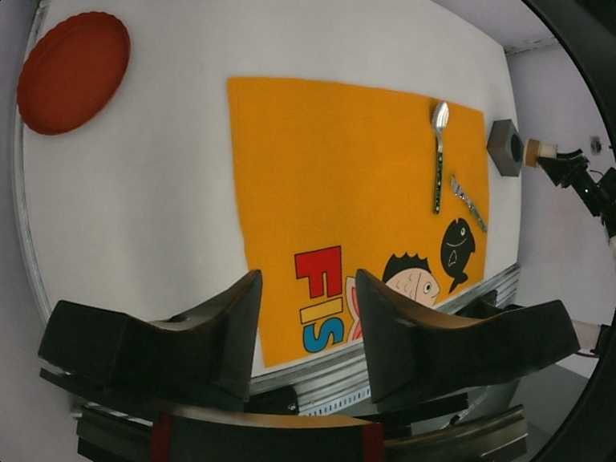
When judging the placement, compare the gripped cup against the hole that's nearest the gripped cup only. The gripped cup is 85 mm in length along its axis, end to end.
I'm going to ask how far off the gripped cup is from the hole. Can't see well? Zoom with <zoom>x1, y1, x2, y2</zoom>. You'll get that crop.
<zoom>490, 100, 590, 200</zoom>
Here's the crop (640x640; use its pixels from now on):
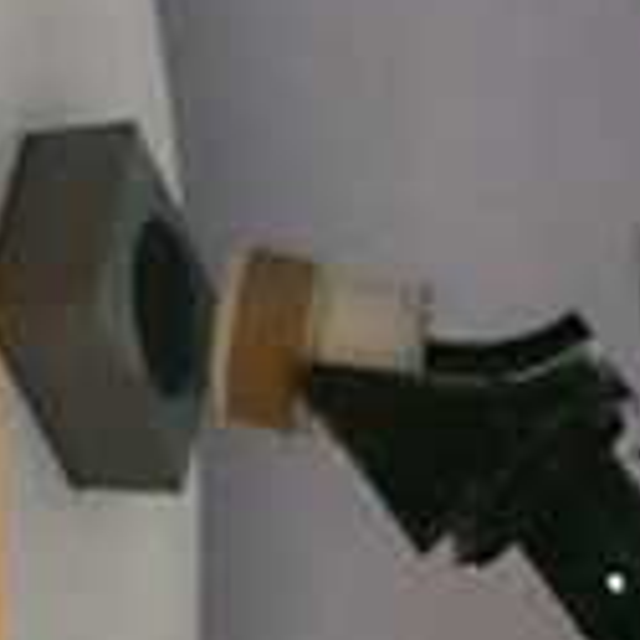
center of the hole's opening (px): [166, 307]
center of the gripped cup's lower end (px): [224, 325]
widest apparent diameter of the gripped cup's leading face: 158 px
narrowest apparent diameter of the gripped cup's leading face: 20 px
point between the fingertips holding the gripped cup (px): [324, 338]
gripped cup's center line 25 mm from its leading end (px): [281, 342]
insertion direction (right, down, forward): [-0.39, -0.15, 0.91]
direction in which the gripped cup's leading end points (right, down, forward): [-0.59, -0.35, 0.73]
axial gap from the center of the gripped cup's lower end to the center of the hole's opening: 23 mm
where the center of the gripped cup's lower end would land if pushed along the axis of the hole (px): [173, 327]
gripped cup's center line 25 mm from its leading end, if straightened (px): [279, 324]

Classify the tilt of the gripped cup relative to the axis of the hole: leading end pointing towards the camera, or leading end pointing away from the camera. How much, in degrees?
12 degrees towards

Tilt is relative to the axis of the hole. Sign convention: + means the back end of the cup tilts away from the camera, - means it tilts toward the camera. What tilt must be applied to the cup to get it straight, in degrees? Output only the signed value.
-12

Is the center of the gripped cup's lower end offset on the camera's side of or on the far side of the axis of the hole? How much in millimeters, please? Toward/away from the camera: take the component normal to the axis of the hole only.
Can't tell exactly from this view: probably between 15 mm to the camera's side and 10 mm to the far side. A closer look or another angle would help.
